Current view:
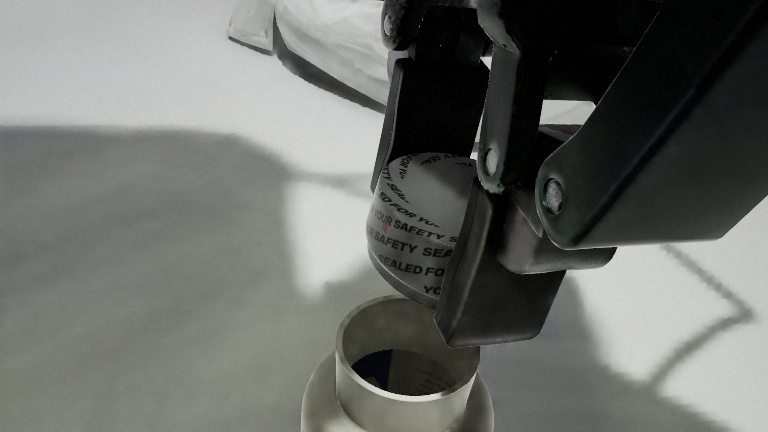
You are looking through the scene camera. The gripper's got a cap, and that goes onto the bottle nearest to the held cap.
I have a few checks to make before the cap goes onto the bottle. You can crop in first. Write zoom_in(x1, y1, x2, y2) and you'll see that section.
zoom_in(300, 132, 600, 432)
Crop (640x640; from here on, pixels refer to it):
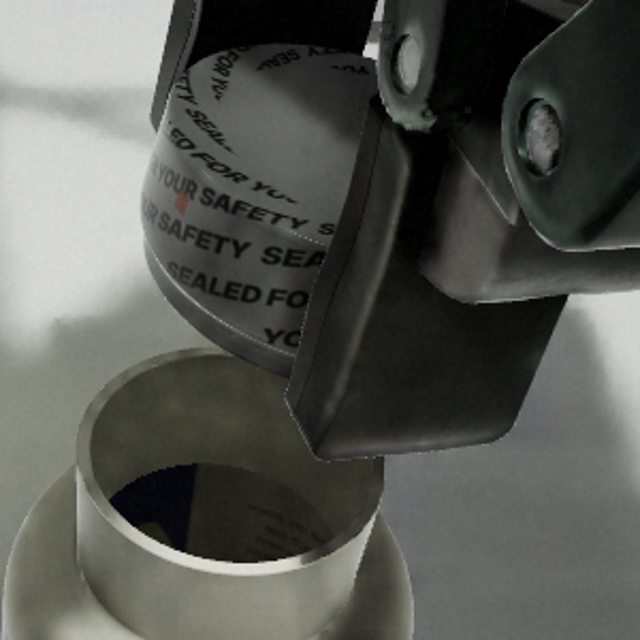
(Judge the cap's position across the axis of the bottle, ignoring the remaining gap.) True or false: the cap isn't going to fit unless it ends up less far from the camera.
True
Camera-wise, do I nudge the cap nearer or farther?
nearer
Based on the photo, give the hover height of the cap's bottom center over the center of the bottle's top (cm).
1.4 cm
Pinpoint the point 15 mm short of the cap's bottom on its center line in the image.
(351, 162)
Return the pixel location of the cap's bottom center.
(310, 275)
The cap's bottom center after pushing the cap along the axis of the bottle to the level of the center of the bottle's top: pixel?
(293, 371)
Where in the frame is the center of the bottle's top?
(231, 450)
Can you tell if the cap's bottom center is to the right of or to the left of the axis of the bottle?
Right
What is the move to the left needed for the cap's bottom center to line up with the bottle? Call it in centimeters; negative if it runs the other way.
+0.5
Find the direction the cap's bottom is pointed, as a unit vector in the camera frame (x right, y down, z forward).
[-0.23, 0.81, 0.54]
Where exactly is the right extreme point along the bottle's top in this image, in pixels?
(387, 478)
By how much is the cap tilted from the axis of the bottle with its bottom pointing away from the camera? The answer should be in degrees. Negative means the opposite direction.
-4
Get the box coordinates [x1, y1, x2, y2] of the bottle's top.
[76, 345, 385, 571]
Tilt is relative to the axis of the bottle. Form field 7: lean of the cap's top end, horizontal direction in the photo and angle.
Right, 8°
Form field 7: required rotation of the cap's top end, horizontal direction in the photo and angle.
Left, 8°
